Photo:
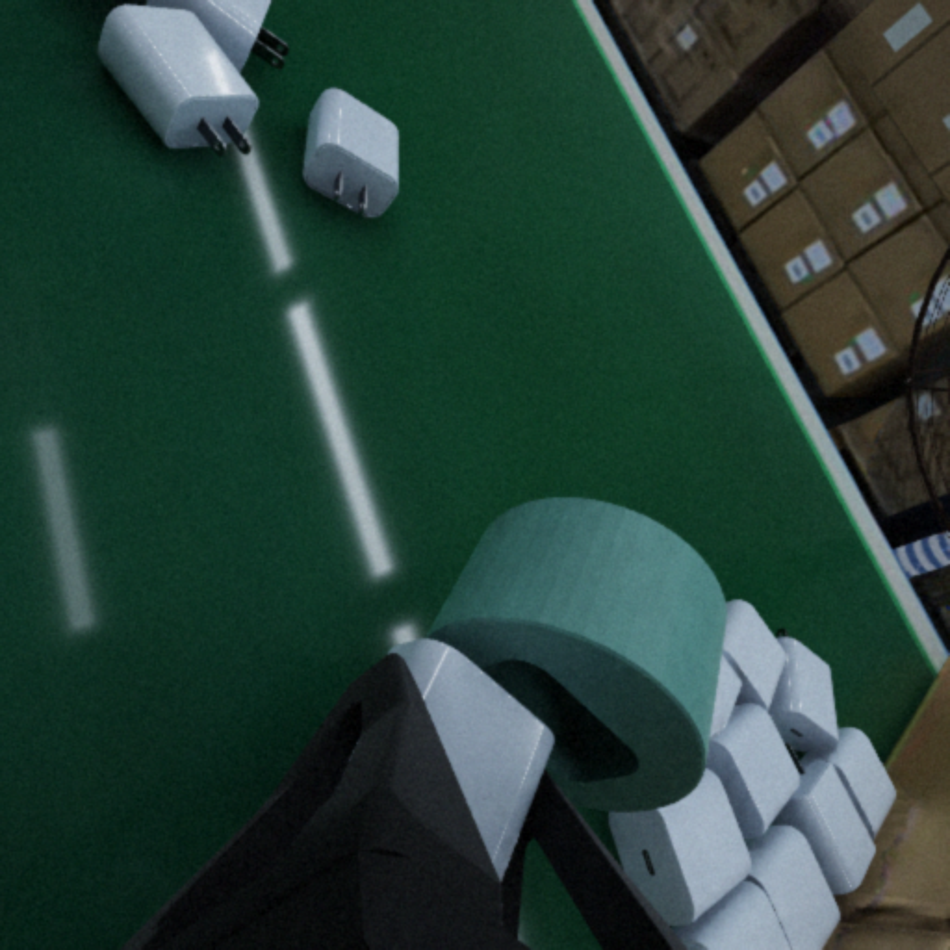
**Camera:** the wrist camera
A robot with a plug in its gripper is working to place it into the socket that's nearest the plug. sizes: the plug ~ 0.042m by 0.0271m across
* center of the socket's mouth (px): (548, 724)
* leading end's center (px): (472, 693)
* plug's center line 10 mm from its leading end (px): (453, 731)
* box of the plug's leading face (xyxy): [392, 635, 555, 744]
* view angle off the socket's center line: 60 deg
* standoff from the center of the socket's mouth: 4.0 mm
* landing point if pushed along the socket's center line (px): (478, 679)

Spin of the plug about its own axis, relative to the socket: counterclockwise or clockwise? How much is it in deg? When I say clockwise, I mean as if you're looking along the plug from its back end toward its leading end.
3 deg clockwise

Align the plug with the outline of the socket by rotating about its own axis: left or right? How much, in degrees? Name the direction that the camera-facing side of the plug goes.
3 deg left

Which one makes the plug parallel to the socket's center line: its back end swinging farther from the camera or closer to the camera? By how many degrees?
8 deg closer

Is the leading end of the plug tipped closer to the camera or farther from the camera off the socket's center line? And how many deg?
8 deg closer

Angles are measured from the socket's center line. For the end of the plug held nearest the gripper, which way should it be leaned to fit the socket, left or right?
right

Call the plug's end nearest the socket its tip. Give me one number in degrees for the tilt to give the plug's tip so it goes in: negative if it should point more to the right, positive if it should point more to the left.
+2°

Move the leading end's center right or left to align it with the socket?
right

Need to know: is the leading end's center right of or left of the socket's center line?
left

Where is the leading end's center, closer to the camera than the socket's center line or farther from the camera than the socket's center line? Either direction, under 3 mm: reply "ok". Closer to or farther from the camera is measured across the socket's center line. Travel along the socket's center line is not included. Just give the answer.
closer

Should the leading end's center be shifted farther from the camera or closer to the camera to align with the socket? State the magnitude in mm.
5.1 mm farther
